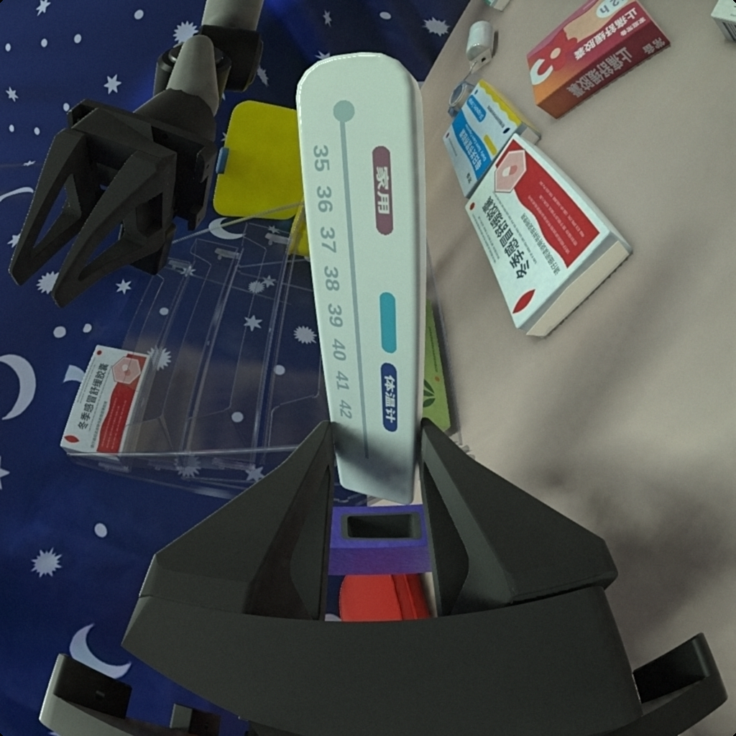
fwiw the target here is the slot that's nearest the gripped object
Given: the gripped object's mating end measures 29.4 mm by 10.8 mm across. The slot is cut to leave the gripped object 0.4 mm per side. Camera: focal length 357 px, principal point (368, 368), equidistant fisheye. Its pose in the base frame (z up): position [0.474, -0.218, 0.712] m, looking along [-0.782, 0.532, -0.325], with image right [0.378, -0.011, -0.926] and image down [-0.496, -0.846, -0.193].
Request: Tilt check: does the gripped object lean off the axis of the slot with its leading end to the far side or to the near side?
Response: Near side

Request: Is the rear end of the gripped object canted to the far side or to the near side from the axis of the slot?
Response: Far side

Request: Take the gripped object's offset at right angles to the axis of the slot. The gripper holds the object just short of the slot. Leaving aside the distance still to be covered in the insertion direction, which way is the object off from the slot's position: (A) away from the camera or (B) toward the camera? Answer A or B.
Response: A

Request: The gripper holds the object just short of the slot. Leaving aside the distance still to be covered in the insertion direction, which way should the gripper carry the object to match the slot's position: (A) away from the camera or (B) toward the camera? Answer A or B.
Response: B

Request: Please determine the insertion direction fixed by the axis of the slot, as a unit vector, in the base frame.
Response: [-0.88, -0.23, -0.41]

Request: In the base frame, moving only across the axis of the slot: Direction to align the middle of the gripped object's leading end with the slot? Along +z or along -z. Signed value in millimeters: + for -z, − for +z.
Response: -1

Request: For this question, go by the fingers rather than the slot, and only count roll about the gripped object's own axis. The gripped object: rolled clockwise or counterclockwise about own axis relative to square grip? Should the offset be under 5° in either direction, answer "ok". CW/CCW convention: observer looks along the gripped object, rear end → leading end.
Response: Clockwise

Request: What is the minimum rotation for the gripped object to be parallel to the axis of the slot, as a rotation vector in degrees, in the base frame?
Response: [6, 0, -13]

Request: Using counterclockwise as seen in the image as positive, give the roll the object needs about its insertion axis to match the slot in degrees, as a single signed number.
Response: 19

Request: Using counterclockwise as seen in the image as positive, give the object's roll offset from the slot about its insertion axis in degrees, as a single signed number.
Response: -19

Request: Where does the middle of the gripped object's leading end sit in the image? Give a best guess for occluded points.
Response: (379, 490)

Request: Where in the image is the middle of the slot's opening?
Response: (380, 527)

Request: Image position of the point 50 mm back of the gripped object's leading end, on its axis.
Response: (374, 379)

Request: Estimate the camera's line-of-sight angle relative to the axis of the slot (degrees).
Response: 20°

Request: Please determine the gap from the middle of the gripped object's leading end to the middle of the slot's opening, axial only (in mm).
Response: 29 mm

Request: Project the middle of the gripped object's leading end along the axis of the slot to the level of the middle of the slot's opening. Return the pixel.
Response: (380, 517)

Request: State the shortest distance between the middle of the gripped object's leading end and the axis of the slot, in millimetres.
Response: 5 mm
